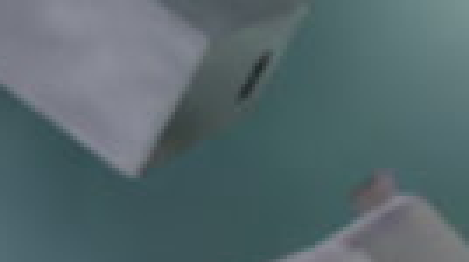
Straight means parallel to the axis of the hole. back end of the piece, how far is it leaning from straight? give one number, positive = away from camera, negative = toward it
-8°
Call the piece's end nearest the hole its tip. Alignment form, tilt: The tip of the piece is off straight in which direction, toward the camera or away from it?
The tip is off straight by 8° away from the camera.
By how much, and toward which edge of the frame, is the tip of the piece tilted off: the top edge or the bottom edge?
22° toward the top edge
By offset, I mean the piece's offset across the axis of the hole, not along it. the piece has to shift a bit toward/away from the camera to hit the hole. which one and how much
toward, 3 mm
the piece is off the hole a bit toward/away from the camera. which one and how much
away, 3 mm
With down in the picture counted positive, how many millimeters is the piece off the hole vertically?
2 mm
